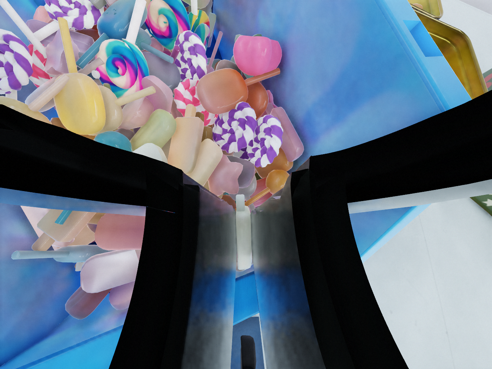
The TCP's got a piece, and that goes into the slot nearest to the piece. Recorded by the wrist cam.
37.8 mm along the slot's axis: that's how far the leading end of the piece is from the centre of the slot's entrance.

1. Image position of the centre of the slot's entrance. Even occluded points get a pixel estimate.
[248, 352]
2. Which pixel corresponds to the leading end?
[244, 263]
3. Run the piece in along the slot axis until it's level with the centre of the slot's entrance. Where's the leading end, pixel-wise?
[247, 330]
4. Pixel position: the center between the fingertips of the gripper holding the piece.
[243, 207]
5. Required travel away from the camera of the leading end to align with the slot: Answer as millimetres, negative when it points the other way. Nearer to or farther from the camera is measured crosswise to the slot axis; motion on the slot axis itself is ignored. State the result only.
-9.7
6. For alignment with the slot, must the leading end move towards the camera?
Yes
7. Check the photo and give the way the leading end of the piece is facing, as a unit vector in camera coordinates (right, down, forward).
[0.02, 0.97, 0.24]
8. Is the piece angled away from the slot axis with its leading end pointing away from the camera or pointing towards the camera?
Away
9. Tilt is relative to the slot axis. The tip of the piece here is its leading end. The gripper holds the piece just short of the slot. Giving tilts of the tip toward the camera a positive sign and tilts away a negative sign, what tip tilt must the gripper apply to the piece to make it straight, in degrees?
+2°
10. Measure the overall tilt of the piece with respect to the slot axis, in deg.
2
